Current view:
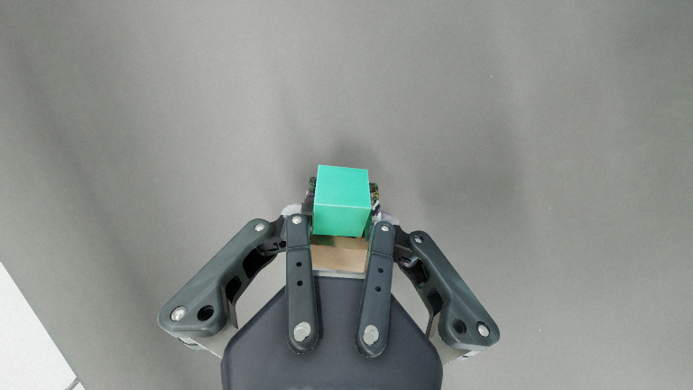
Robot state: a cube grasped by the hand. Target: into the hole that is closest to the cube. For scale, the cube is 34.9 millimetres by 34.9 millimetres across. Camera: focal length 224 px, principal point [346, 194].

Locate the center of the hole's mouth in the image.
[337, 217]
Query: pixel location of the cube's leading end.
[337, 215]
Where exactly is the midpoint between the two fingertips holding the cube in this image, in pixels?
[341, 188]
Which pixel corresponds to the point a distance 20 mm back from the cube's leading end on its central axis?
[340, 199]
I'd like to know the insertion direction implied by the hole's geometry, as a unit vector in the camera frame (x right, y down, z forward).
[-0.14, 0.73, 0.67]
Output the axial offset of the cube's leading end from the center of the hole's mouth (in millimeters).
4
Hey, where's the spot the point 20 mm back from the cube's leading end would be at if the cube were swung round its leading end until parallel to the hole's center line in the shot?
[340, 197]
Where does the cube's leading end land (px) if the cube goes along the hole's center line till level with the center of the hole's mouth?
[337, 219]
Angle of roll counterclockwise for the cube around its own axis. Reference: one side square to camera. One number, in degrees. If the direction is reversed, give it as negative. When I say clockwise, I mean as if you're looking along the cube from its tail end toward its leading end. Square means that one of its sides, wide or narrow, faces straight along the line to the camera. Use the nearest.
+7
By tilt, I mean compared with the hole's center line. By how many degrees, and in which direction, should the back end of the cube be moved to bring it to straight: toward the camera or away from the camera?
7°, away from the camera
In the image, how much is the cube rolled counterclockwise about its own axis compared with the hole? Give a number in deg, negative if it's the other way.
+4
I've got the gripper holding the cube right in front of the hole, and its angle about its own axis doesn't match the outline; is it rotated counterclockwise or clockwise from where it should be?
It's rotated 4° counterclockwise from where it should be.
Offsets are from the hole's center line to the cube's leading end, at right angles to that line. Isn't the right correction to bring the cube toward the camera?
No
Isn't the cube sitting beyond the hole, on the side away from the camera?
No
